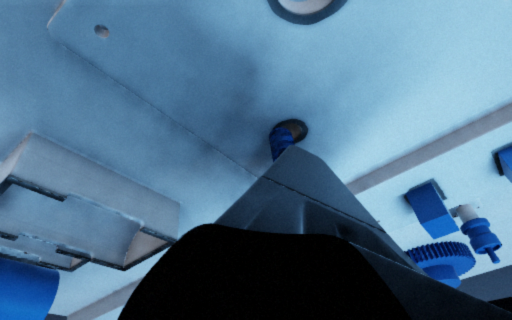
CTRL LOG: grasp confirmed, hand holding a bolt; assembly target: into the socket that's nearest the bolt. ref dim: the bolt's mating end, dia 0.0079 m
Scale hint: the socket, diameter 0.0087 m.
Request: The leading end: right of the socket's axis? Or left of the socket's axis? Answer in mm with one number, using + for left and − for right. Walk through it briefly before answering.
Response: Leading end at (280, 136), socket at (289, 132)
Gap along the axis ≈ 0.8 mm
Pushed straight in, it lands at (280, 134)
Its miss has a component of 9.5 px left
Scale that way ≈ 2.91 px/mm
Offset = 9.5 / 2.91 = 3.3 mm
Answer: 3.3
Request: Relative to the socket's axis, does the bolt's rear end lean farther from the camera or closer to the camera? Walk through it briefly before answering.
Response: If it were straight, the bolt would be seen about 46° from end-on
It's seen about 38° from end-on
Its rear end leans 46 - 38 = 8° closer to the camera, so its leading end points farther from the camera
Answer: closer
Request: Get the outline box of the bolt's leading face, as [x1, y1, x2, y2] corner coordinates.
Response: [269, 127, 291, 145]
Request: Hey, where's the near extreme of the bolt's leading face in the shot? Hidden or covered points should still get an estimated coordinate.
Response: (278, 127)
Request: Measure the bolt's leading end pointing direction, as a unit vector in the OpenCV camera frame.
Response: [-0.07, -0.65, 0.75]
